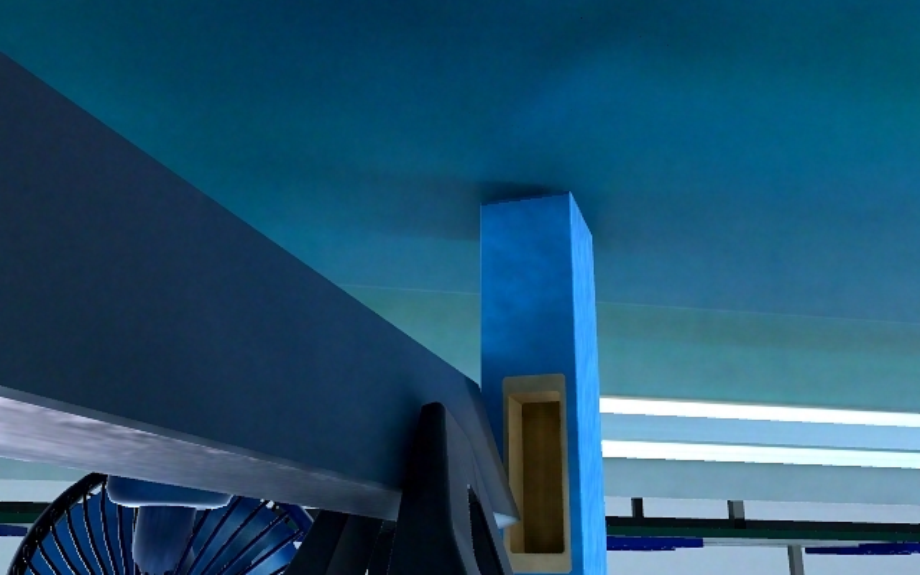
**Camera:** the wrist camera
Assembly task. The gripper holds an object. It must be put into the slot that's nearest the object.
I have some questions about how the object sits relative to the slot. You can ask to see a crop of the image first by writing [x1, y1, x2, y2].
[240, 105, 710, 575]
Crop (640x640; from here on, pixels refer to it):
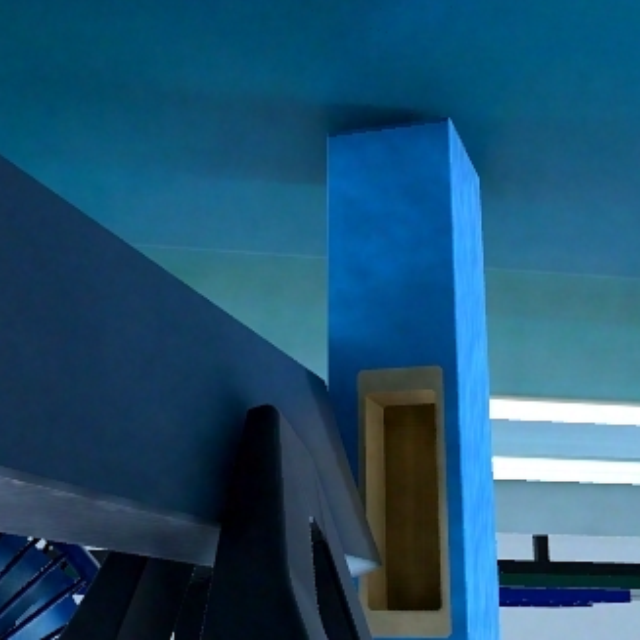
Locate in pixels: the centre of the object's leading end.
[326, 479]
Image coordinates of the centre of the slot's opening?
[402, 497]
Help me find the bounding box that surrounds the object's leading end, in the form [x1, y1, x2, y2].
[273, 378, 384, 587]
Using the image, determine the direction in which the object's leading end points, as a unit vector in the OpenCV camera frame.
[0.33, 0.32, 0.89]
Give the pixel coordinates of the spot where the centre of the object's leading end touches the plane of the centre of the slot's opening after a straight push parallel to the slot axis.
[328, 480]
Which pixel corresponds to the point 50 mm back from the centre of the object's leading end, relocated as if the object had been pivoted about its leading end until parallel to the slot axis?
[209, 432]
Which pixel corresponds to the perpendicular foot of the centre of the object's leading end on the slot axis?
[400, 496]
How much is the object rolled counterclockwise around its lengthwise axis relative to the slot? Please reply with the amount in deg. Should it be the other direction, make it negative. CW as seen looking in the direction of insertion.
18
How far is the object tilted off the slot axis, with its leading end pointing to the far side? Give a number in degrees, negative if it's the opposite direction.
-1
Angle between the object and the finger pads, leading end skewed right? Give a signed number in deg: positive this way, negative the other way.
0
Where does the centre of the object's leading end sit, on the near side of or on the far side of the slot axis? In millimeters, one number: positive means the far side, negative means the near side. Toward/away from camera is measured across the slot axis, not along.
13
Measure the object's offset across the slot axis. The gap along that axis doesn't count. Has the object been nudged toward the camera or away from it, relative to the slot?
Away from it
